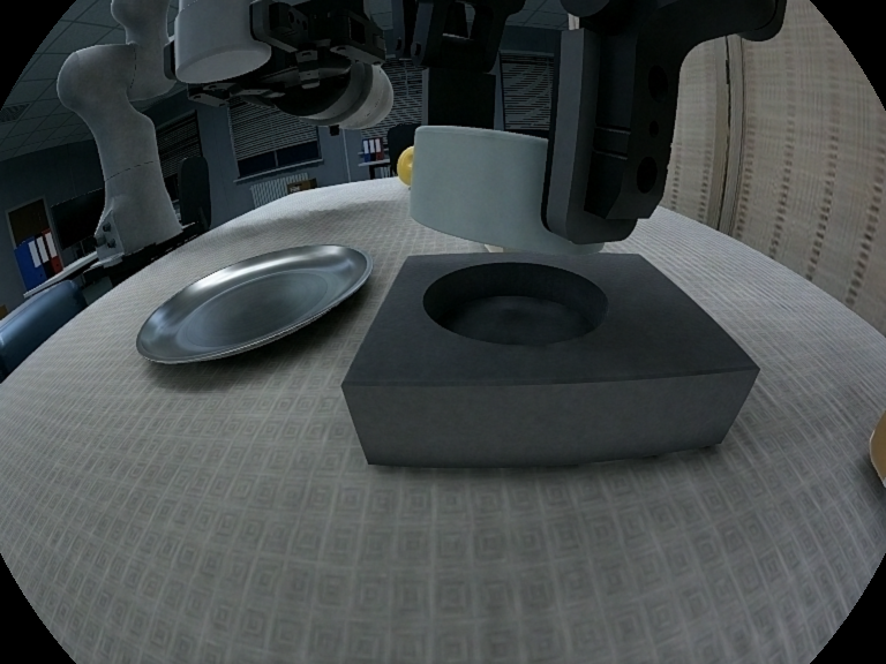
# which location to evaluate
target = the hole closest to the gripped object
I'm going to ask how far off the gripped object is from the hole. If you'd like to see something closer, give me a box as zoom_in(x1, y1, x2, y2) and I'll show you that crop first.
zoom_in(350, 100, 680, 430)
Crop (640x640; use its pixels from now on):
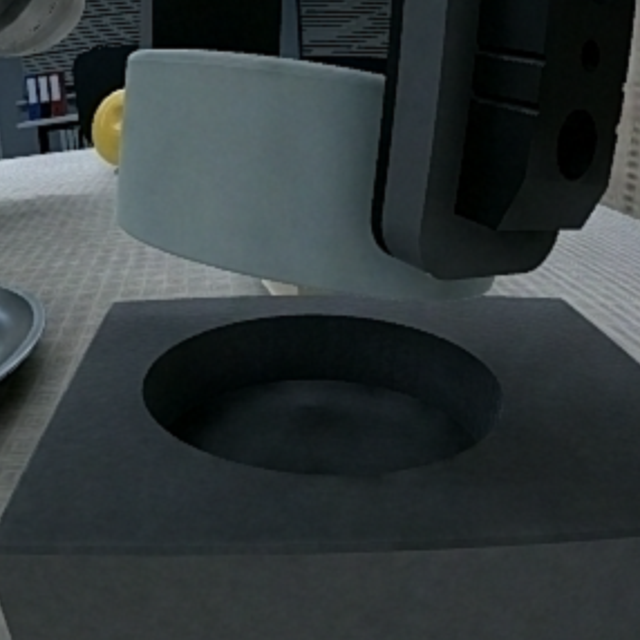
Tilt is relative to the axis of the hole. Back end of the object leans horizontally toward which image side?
Right
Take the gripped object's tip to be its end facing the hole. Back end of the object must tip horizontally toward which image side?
Left
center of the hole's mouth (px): (323, 375)
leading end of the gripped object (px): (306, 235)
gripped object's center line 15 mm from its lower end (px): (323, 128)
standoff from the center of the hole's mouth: 20.9 mm
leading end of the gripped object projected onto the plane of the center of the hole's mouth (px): (306, 374)
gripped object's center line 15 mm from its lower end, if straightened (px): (303, 126)
